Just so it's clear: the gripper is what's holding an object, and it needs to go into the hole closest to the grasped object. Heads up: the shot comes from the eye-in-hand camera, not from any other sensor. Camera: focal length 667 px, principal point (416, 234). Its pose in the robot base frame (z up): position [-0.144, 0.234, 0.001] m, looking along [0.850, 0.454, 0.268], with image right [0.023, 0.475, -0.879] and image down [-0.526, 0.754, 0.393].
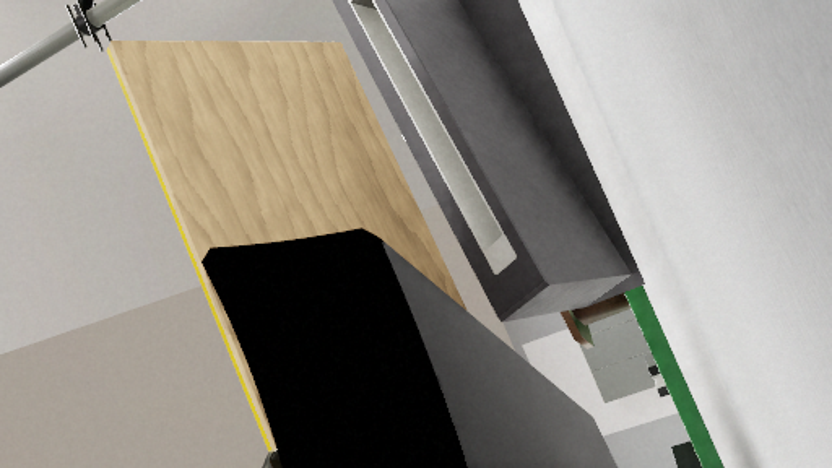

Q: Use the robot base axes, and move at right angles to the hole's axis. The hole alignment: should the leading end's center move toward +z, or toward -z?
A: -z

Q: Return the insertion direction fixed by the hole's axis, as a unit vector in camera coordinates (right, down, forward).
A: [0.73, -0.02, 0.69]

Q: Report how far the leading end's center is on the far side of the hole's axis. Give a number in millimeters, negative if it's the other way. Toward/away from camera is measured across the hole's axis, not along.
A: -7.6

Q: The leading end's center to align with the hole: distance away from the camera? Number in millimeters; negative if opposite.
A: 7.6

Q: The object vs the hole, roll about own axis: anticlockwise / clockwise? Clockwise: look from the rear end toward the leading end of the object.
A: Clockwise

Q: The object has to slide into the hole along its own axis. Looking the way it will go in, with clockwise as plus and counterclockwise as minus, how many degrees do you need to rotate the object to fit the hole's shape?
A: -11°

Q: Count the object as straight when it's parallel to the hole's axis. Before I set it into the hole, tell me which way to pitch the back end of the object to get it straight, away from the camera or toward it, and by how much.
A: Away from the camera by 4°

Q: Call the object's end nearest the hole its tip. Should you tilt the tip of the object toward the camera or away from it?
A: toward

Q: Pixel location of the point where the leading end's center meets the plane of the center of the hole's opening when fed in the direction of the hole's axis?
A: (434, 190)

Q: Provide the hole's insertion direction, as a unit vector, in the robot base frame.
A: [0.61, 0.64, -0.47]

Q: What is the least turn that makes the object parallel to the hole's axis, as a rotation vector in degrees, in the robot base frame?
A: [5, 2, 9]

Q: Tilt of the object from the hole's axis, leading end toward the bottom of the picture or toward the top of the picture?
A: Up

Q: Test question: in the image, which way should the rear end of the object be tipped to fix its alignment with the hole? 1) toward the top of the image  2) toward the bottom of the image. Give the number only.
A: 1

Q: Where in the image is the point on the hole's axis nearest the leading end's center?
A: (389, 101)

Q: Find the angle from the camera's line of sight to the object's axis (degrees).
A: 46°

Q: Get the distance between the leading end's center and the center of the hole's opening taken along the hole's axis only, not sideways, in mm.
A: 8.5 mm

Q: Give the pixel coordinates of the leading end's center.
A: (405, 189)

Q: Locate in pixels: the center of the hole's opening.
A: (418, 105)

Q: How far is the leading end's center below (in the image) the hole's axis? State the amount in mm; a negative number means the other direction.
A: 18.4

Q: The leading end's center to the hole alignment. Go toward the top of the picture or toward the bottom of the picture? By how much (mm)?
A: Up, 18.4 mm

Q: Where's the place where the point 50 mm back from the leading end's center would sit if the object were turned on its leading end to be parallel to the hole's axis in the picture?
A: (174, 183)
